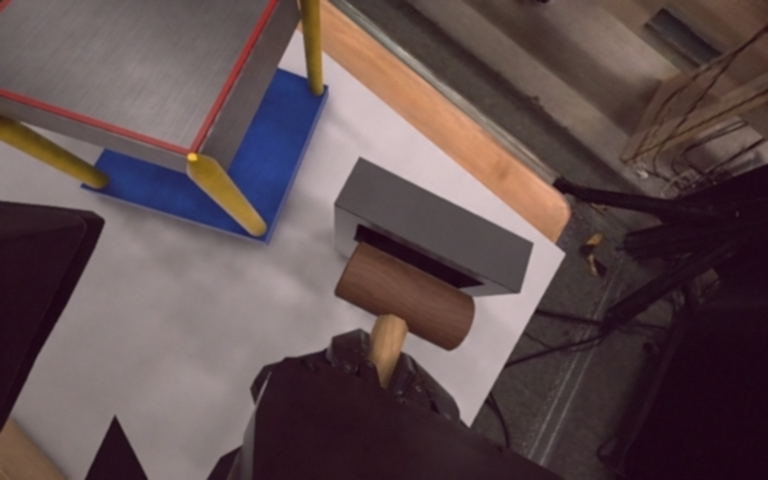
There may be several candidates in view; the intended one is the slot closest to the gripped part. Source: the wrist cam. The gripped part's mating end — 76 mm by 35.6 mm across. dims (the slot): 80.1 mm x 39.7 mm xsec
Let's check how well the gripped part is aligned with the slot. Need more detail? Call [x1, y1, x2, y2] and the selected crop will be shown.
[310, 170, 530, 390]
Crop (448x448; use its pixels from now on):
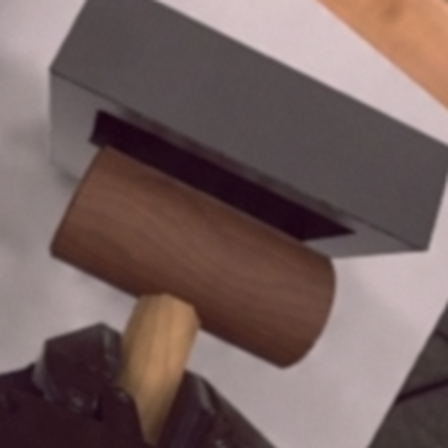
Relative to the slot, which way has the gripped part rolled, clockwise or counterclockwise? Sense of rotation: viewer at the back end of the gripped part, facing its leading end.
counterclockwise
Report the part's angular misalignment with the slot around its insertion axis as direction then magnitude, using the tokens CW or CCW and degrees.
CCW 2
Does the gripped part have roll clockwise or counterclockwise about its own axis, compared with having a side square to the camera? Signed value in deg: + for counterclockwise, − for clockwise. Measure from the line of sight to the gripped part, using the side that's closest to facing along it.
-10
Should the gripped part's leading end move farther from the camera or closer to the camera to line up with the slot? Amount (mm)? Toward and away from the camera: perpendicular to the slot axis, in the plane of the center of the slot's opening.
Can't tell exactly from this view: probably between 13.0 mm closer and 2.0 mm closer. I'd look again from closer, or from another side.
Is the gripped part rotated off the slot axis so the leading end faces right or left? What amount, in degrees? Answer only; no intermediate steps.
0 degrees
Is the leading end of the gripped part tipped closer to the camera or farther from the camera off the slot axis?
farther
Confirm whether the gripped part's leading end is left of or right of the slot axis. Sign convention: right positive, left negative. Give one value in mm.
2.6
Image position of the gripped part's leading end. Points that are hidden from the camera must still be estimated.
(211,203)
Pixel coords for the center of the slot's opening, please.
(210,183)
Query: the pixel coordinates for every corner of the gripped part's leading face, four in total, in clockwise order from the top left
(104,139), (332,252), (310,262), (98,157)
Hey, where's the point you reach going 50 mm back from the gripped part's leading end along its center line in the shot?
(148,361)
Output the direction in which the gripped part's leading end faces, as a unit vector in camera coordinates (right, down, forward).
[0.39, -0.81, 0.44]
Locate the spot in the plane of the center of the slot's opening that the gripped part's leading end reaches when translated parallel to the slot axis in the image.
(217,190)
